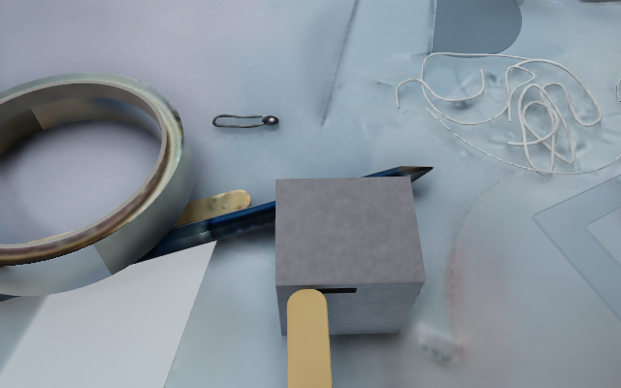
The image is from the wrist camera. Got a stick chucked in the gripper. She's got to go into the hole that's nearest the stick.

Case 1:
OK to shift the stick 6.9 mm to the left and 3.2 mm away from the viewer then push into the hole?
Not yet. That move goes the wrong way. Tilt the stick's back end 6 degrees away from the viewer, pivoting on its leading end. Twist it 7 degrees clockwise, as seen from its back end. Shift the stick 6.9 mm to the right and 3.2 mm away from the viewer. Then push it straight in.
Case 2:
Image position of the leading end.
[306, 290]
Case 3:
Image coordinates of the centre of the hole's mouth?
[334, 290]
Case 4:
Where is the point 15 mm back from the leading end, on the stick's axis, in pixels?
[308, 349]
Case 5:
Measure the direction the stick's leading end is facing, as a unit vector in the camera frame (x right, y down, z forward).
[-0.04, -0.79, 0.62]
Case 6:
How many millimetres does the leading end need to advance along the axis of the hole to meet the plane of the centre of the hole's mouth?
0.9 mm
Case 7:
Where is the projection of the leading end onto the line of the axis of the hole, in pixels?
[334, 294]
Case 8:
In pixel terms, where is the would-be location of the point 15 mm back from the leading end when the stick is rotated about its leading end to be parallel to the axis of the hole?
[308, 352]
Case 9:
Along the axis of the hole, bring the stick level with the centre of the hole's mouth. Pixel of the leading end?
[306, 287]
